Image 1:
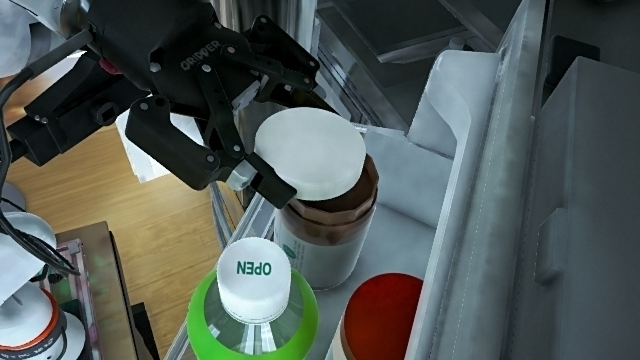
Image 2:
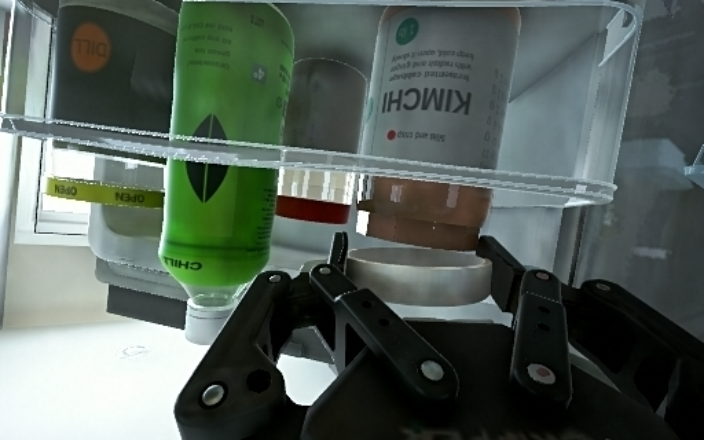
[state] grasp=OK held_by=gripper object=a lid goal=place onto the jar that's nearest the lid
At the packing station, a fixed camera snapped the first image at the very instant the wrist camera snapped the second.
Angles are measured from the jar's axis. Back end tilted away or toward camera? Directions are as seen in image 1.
away

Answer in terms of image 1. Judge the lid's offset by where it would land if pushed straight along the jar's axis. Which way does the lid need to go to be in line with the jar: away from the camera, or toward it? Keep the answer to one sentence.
It needs to go toward the camera.

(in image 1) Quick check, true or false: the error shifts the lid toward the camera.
False

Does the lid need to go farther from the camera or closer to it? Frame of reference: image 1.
Closer to the camera, by 3.9 mm.

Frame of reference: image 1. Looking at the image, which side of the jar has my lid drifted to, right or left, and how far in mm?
Left, 16.8 mm

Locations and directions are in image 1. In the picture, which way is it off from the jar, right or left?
left

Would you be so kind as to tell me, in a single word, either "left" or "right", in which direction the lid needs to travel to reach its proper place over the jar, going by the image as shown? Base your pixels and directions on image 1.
right
